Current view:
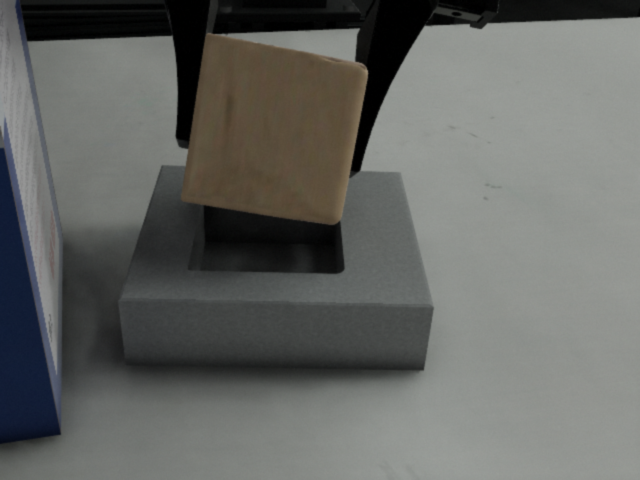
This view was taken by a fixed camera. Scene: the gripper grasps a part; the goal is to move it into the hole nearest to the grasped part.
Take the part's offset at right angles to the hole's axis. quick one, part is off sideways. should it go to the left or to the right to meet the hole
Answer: to the right
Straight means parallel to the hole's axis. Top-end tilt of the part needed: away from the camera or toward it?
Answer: The top end needs tilting 22.4° toward the camera.
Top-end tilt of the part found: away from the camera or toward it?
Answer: The top end is tilted 22.4° away from the camera.
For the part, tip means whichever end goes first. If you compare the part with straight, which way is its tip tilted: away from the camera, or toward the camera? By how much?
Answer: Toward the camera, 22.4 degrees
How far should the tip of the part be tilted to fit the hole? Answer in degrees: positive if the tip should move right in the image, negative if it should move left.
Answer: +9.0°
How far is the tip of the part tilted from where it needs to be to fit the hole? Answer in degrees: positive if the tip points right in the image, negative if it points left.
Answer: -9.0°
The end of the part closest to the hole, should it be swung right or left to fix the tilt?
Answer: It should be swung right.
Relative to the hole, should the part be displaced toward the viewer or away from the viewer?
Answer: Away from the viewer
